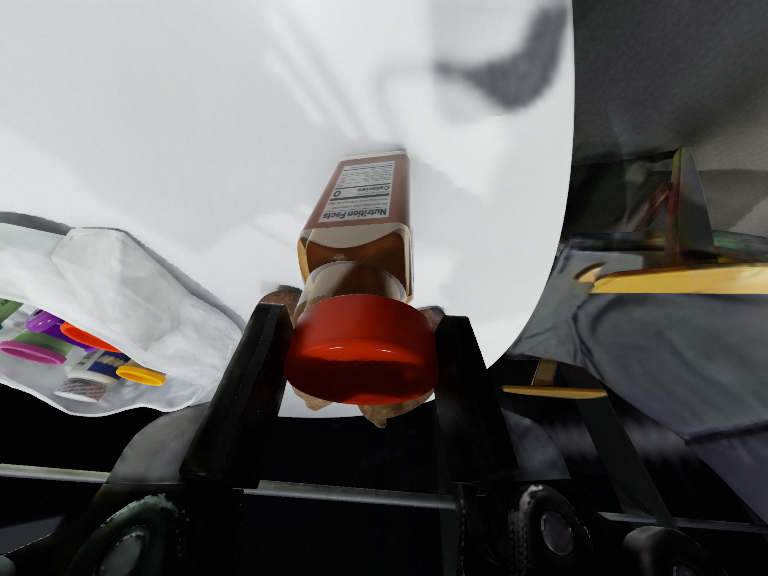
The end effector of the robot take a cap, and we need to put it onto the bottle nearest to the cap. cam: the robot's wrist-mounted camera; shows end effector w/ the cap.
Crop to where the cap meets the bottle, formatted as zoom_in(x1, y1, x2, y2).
zoom_in(180, 200, 480, 500)
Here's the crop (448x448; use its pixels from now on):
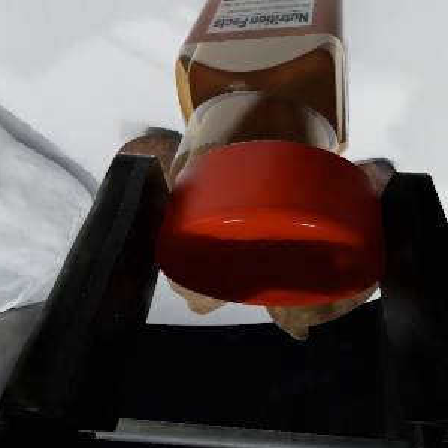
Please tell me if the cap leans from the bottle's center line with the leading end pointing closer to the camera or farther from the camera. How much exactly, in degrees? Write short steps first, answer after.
Leading end at [278, 205]
10 mm back along its center line: [275, 249]
If it were straight, that would be at [272, 249]
The difference has a component of 0.5 px closer to the camera
At about 1.98 px/mm, that's 0.5 / 1.98 = 0.3 mm
Its tail end leans asin(0.3 / 10) = 2° that way, so its leading end points farther from the camera
Answer: farther, 2°
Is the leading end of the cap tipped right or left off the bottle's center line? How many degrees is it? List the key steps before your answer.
Leading end at [278, 205]
10 mm back along its center line: [275, 249]
If it were straight, that would be at [272, 249]
The difference has a component of 2.7 px right
At about 4.96 px/mm, that's 2.7 / 4.96 = 0.5 mm
Its tail end leans asin(0.5 / 10) = 3° that way, so its leading end points left
Answer: left, 3°
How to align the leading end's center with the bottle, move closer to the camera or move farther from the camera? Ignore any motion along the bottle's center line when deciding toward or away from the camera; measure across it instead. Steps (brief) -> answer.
Leading end at [278, 205], bottle at [254, 195]
Gap along the axis ≈ 2.8 mm
Pushed straight on, it lands at [279, 194]
Its miss has a component of 4.6 px closer to the camera
Scale that way ≈ 2.25 px/mm
Offset = 4.6 / 2.25 = 2.0 mm
Answer: farther
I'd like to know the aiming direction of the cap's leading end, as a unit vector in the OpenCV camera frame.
[0.01, -0.74, 0.67]
